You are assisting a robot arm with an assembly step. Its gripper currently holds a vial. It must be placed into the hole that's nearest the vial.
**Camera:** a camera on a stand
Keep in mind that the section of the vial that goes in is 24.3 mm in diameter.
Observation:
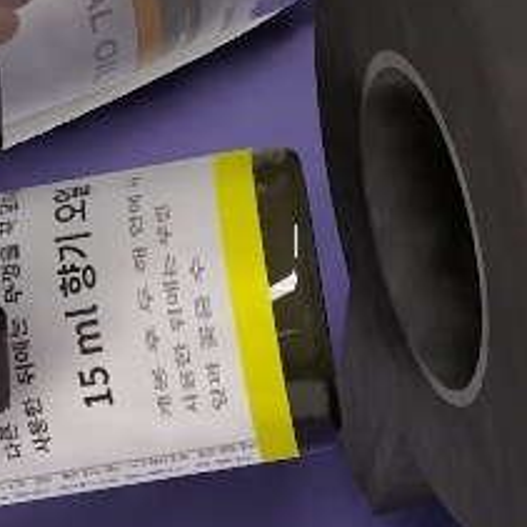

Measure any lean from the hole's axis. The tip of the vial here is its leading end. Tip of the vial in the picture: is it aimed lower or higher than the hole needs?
lower
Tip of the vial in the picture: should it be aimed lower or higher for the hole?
higher
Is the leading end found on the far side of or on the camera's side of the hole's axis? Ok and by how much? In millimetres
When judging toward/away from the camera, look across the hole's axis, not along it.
2.1 mm to the far side
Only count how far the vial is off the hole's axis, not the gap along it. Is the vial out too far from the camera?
Yes
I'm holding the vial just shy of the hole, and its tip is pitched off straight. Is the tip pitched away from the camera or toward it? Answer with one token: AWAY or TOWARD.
TOWARD
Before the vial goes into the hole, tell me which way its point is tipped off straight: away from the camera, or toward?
Toward
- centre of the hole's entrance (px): (420, 230)
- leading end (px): (322, 295)
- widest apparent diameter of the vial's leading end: 307 px
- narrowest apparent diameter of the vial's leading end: 5 px
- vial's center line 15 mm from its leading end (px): (131, 326)
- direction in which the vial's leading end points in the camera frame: [0.98, -0.15, -0.08]
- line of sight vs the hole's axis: 73.8 deg
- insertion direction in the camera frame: [0.96, -0.25, 0.15]
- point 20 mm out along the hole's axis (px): (170, 292)
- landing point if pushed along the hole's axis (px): (421, 270)
